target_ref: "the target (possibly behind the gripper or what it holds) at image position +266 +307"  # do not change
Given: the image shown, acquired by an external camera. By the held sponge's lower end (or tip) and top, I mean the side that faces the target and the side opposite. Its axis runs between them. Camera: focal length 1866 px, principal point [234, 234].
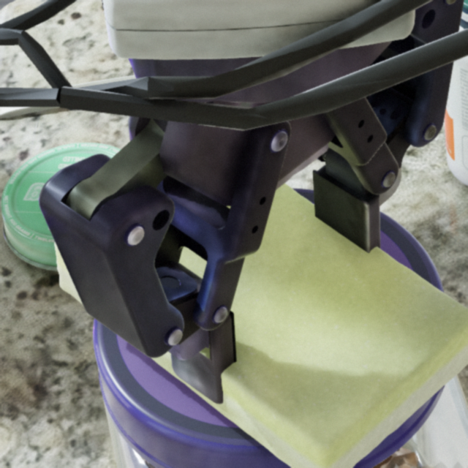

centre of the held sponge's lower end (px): [261, 321]
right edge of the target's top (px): [440, 280]
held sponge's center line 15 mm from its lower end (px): [261, 290]
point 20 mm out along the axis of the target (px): [260, 265]
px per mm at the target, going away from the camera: 2.3
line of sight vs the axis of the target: 42.5°
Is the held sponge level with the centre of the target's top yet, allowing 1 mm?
no
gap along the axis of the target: 12 mm
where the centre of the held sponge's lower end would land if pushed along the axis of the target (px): [265, 348]
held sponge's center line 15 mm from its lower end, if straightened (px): [256, 289]
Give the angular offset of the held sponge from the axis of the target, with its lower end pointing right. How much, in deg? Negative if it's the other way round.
-5.0
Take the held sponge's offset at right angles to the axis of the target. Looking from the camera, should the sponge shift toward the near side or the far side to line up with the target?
Far side
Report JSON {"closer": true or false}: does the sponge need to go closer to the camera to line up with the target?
{"closer": false}
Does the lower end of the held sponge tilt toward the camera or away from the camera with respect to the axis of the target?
away
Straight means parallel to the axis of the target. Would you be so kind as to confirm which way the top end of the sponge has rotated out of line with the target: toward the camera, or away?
Toward
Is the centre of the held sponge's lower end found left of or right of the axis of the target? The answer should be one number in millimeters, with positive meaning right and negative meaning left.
-2
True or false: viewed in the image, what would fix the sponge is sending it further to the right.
True
